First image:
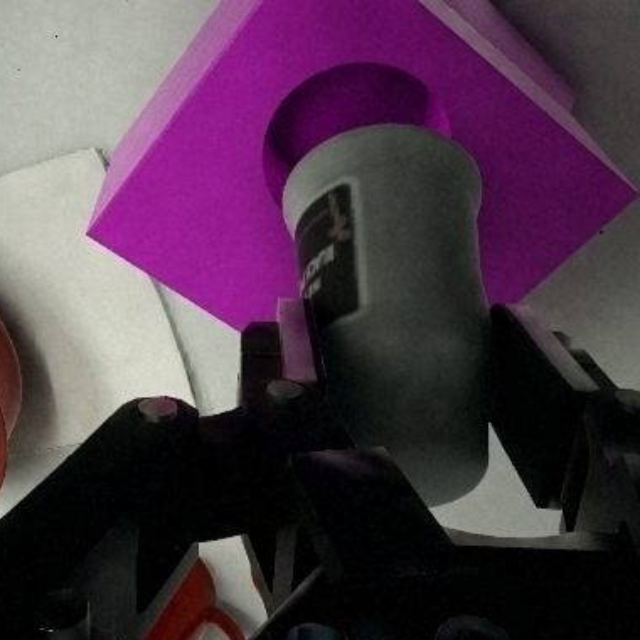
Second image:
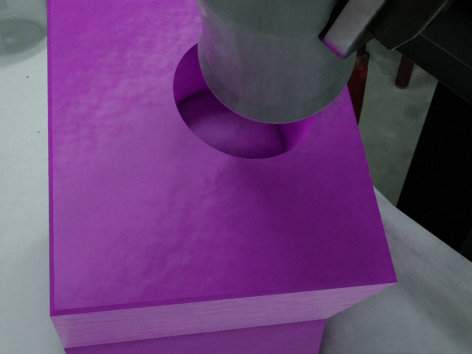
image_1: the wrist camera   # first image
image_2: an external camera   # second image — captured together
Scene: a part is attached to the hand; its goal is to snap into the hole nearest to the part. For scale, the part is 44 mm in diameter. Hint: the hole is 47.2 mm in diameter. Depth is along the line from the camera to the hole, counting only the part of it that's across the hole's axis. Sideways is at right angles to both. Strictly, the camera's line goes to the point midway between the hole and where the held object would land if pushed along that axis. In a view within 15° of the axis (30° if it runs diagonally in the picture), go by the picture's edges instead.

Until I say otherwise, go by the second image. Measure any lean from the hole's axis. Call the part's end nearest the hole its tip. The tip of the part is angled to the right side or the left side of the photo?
It is angled to the right side.

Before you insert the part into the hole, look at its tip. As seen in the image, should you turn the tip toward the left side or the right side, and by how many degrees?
The left side, 9 degrees

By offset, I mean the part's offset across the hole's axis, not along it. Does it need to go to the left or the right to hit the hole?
left

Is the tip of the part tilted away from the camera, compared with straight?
Yes

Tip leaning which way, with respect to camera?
Away from the camera.
